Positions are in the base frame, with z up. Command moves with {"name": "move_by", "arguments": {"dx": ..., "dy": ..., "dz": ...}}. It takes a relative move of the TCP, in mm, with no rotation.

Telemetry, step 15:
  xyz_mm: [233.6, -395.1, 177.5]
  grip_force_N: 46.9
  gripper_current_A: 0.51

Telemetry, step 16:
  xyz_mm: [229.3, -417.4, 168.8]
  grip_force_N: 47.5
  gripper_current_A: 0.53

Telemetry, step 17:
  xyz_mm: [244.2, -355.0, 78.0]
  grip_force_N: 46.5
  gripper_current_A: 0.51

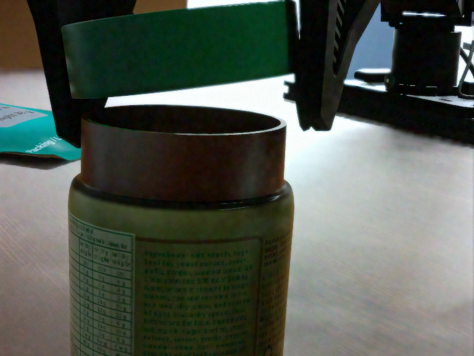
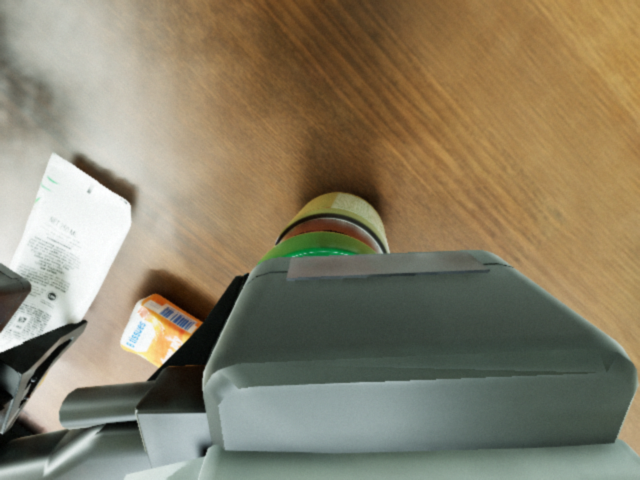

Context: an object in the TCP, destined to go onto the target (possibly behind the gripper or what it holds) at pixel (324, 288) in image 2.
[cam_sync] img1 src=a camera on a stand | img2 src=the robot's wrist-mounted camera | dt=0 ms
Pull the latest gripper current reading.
0.51 A

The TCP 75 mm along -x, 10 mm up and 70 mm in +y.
{"name": "move_by", "arguments": {"dx": -75.0, "dy": 70.0, "dz": 10.0}}

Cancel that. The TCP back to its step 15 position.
{"name": "move_by", "arguments": {"dx": -10.6, "dy": -40.1, "dz": 99.5}}
